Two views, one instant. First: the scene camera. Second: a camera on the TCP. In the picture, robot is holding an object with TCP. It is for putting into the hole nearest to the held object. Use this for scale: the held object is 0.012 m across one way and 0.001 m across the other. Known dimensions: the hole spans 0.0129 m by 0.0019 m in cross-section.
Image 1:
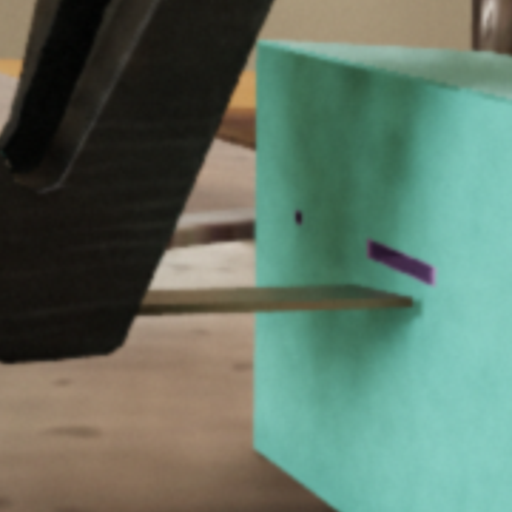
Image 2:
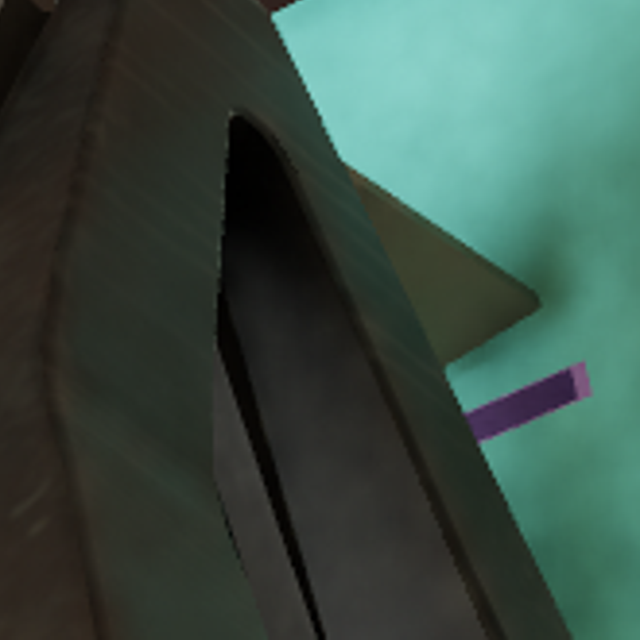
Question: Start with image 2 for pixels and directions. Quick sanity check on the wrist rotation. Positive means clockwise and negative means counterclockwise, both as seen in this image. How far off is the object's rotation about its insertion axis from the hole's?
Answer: -6.8°
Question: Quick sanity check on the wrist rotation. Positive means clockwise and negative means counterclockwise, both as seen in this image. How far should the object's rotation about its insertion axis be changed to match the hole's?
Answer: 6.8°
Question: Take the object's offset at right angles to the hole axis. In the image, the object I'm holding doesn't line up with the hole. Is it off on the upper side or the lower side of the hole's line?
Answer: upper
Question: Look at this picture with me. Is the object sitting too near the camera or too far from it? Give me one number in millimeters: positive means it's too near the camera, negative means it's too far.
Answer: -2.6 mm
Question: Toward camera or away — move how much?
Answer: 2.6 mm toward the camera.
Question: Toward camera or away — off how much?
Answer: 2.6 mm away from the camera.
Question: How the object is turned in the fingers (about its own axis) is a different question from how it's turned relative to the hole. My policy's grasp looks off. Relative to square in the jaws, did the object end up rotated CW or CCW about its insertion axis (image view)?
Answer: CCW
